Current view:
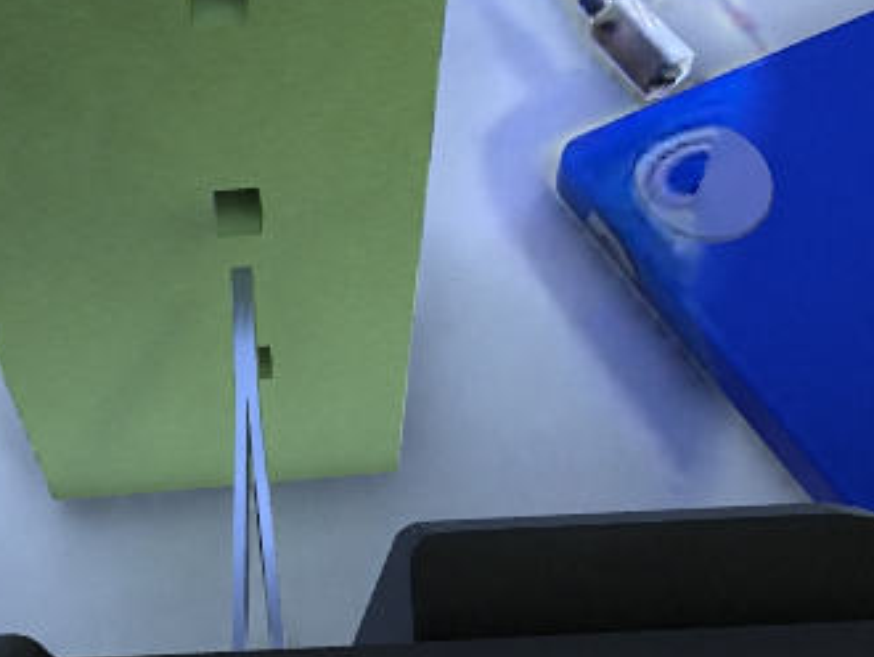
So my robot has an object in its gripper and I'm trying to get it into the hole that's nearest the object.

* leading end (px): [242, 274]
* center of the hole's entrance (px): [237, 213]
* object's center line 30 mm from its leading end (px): [255, 560]
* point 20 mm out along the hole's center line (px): [251, 394]
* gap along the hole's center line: 8 mm
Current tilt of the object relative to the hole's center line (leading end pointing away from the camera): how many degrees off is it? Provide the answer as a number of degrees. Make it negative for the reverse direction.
7.6
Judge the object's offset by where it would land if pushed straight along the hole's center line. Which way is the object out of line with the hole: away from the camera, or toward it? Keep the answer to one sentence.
It is out of line toward the camera.
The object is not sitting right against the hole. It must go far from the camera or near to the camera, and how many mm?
Far from the camera, by 2 mm.
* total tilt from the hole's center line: 7.7°
